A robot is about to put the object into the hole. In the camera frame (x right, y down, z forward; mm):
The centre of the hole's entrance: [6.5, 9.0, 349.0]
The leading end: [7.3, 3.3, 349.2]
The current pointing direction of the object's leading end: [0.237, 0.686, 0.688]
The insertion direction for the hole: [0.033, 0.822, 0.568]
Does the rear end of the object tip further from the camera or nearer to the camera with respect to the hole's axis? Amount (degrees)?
nearer, 10°
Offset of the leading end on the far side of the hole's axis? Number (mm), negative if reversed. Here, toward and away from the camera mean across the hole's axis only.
3.4
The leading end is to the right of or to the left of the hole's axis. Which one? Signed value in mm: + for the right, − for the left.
1.0
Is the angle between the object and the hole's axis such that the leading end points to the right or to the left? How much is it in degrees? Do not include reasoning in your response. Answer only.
right, 12°
